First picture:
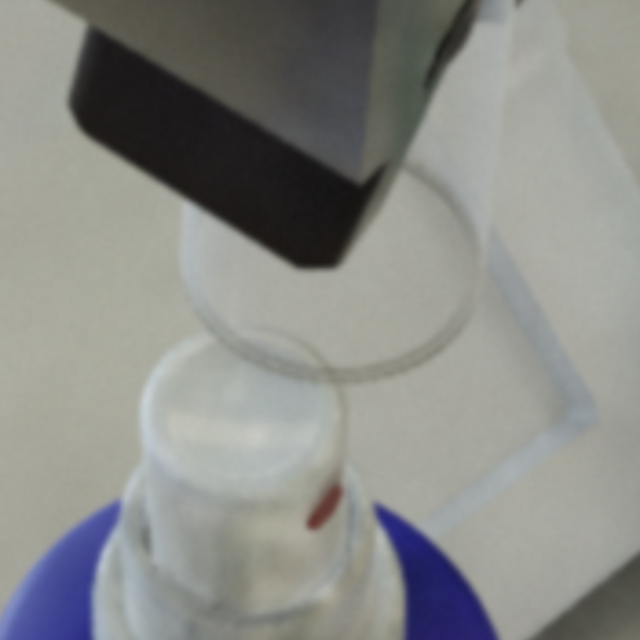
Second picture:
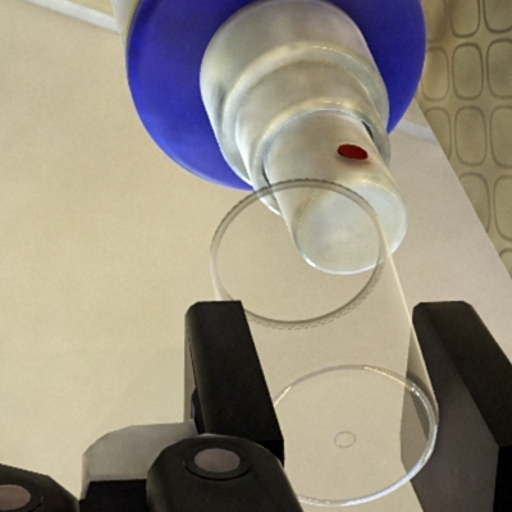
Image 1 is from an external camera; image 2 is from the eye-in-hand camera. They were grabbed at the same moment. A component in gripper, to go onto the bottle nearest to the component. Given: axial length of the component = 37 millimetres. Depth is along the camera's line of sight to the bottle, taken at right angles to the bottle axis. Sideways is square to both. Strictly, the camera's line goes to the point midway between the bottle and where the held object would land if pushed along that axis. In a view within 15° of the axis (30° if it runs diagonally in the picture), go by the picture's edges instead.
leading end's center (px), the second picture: (297, 254)
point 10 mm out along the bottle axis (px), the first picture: (245, 335)
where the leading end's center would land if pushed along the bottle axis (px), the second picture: (284, 217)
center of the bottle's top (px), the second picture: (352, 228)
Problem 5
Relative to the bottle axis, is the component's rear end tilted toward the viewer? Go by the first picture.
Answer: no
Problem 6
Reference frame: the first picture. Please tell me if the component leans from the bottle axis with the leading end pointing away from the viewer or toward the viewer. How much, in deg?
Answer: toward, 3 degrees
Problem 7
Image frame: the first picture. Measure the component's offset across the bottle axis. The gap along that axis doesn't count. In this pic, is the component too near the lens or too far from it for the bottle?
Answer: Too far
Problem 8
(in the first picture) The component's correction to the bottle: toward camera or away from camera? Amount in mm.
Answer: Toward camera, 7.6 mm.
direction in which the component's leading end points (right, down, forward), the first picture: [-0.02, 0.62, 0.79]
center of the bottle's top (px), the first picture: (244, 406)
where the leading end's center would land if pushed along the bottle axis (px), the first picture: (328, 327)
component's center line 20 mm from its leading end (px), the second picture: (321, 346)
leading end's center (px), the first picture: (332, 259)
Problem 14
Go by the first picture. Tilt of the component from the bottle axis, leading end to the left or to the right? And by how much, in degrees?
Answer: left, 1 degree
